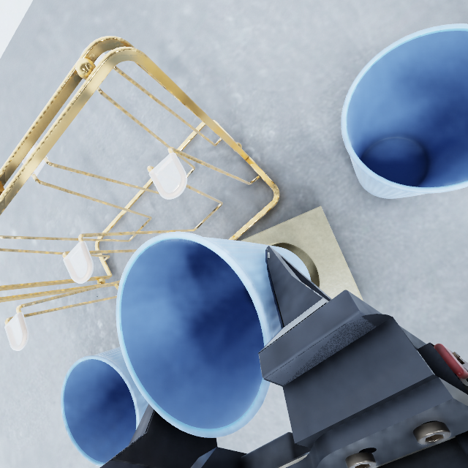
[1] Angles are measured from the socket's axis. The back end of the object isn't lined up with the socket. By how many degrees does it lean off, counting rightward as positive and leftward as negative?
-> -9°
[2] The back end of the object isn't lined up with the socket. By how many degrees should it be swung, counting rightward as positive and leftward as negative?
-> +9°
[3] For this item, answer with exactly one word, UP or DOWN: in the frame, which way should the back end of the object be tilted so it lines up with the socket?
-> UP
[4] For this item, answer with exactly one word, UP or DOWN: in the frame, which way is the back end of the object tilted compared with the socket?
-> DOWN
